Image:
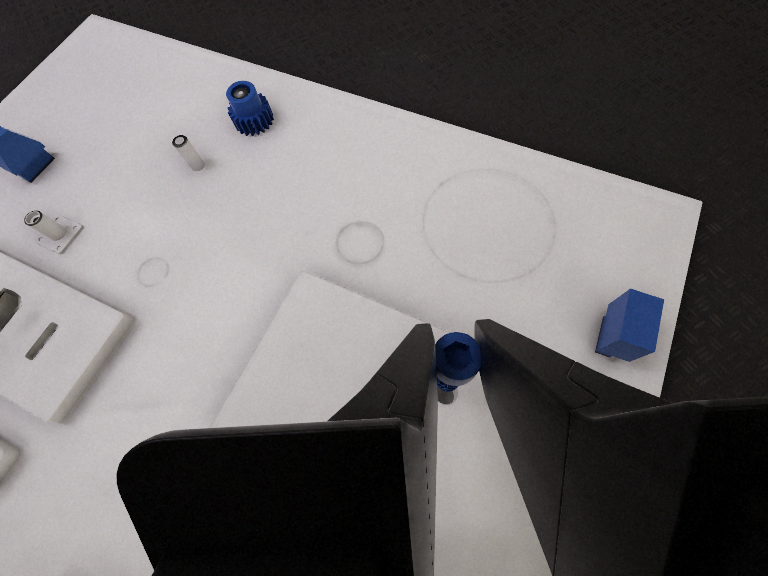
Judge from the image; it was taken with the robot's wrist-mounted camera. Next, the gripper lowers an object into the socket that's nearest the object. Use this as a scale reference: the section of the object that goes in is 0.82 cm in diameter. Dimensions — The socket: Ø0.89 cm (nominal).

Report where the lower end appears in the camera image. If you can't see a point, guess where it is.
(447, 378)
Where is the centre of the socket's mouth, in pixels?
(445, 391)
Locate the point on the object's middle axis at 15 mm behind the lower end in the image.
(452, 367)
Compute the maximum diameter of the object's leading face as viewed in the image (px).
27
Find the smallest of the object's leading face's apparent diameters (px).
25
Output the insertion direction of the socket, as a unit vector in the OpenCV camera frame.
[0.06, 0.37, 0.93]
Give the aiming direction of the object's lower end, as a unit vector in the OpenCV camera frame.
[0.05, 0.42, 0.91]
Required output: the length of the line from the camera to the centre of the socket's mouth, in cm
15.7 cm
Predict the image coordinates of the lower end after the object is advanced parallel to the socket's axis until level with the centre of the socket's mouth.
(441, 389)
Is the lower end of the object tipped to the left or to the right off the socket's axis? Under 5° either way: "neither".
neither
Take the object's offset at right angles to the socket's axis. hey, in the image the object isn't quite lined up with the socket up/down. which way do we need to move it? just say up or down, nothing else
down
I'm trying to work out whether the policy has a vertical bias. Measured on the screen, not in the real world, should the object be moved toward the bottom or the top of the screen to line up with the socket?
Bottom
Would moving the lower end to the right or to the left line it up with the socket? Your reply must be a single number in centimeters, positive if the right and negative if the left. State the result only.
0.2
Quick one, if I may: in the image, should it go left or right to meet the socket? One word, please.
right
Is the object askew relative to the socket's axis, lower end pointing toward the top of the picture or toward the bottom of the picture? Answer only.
down
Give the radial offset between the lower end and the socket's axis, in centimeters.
0.2
